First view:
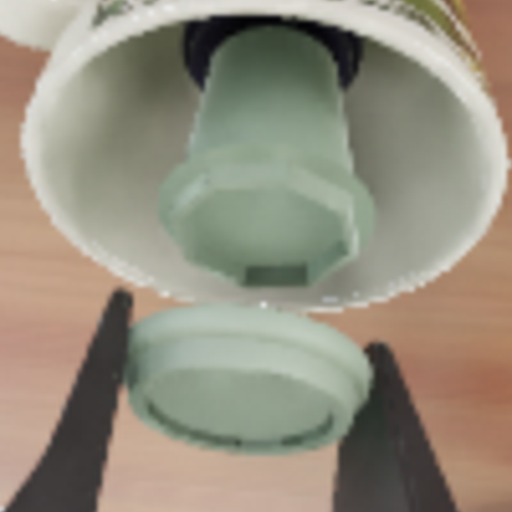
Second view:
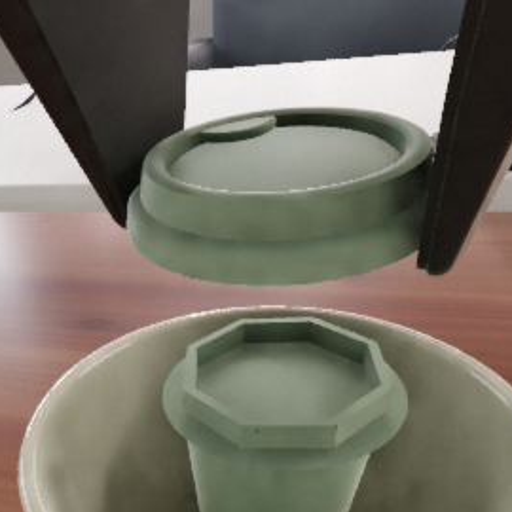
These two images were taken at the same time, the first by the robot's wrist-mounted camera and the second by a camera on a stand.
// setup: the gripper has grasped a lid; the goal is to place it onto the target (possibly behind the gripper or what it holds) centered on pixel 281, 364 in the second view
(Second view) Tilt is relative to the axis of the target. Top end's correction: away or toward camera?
away
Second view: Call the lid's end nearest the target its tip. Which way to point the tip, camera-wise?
Toward the camera.
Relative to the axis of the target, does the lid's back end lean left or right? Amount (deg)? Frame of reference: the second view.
Left, 0.3°
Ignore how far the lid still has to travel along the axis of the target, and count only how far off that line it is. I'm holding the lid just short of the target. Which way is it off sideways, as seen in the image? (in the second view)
Left.
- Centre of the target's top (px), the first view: [262, 238]
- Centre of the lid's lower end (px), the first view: [241, 364]
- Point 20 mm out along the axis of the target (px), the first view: [256, 353]
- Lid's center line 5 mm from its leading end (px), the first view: [239, 399]
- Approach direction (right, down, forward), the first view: [0.11, -0.68, 0.73]
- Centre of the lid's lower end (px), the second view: [276, 212]
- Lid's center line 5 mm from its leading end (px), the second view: [278, 167]
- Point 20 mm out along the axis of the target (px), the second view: [292, 223]
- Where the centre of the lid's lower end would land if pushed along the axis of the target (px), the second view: [266, 365]
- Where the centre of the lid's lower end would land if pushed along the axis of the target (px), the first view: [250, 240]
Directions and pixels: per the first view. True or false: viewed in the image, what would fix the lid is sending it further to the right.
True
